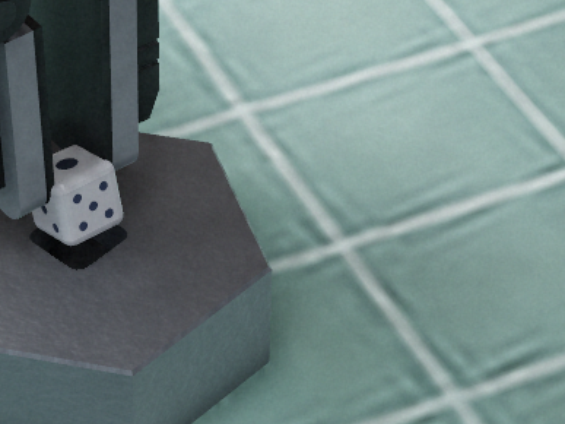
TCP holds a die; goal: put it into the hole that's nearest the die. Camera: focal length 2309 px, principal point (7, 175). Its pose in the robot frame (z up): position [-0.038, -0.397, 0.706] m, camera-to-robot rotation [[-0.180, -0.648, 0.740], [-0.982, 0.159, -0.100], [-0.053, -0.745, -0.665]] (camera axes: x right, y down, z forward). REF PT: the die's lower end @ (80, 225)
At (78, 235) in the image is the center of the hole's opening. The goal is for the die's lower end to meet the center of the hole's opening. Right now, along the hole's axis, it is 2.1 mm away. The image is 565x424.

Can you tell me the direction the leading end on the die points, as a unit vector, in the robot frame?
[-0.26, -0.10, -0.96]

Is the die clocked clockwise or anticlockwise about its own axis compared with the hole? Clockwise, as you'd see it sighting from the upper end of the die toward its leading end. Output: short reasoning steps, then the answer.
Across its leading end, its midline runs from (51, 240) to (109, 211)
Matched to the hole, that would run from (54, 242) to (105, 209)
So it's rolled about 10° clockwise
=> clockwise

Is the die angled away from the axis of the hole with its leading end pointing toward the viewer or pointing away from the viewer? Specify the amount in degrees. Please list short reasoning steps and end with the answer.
If it were straight, the die would be seen about 47° from end-on
It's seen about 61° from end-on
Its upper end leans 61 - 47 = 14° away from the viewer, so its leading end points toward the viewer
=> toward, 14°

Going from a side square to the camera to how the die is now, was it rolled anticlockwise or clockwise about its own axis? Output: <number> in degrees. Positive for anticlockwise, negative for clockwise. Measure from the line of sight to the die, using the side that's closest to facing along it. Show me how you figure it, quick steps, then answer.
Across its leading end, its midline runs from (51, 240) to (109, 211)
Square to the camera, that would run from (45, 233) to (114, 218)
So it's rolled about 28° anticlockwise
=> +28

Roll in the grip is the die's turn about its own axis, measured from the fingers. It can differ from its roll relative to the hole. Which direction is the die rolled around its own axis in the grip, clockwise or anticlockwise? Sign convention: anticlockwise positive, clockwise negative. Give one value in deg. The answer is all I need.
+1

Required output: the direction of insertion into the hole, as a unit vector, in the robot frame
[0.00, 0.00, -1.00]
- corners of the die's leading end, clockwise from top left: (32, 228), (89, 200), (128, 222), (70, 251)
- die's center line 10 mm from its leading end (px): (68, 171)
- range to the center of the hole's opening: 37.4 cm
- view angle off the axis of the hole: 47°
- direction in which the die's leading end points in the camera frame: [0.20, 0.87, 0.46]
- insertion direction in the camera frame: [0.05, 0.74, 0.67]
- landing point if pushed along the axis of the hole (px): (80, 235)
